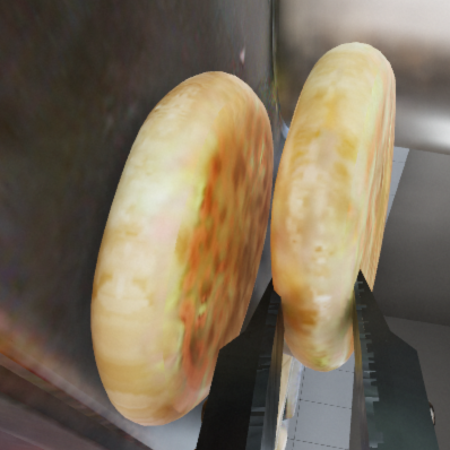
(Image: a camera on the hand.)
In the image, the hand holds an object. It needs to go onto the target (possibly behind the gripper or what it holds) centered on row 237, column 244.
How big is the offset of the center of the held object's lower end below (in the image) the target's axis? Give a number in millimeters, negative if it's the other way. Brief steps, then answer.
Leading end at [318, 199], target at [244, 237]
Gap along the axis ≈ 24.5 mm
Pushed straight on, it lands at [258, 191]
Its miss has a component of 48.3 px up in the image
Scale that way ≈ 2.58 px/mm
Offset = 48.3 / 2.58 = 18.7 mm
Final answer: -18.7
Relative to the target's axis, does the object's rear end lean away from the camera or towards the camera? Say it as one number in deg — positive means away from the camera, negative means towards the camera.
-12
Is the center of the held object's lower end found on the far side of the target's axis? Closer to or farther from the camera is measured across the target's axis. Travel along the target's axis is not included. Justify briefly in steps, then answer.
Leading end at [318, 199], target at [244, 237]
Gap along the axis ≈ 24.5 mm
Pushed straight on, it lands at [258, 191]
Its miss has a component of 6.3 px away from the camera
Scale that way ≈ 0.55 px/mm
Offset = 6.3 / 0.55 = 11.5 mm
Final answer: yes
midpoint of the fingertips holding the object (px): [318, 266]
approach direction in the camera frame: [-0.99, -0.14, 0.07]
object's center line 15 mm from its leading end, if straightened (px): [355, 204]
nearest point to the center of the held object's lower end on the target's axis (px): [309, 247]
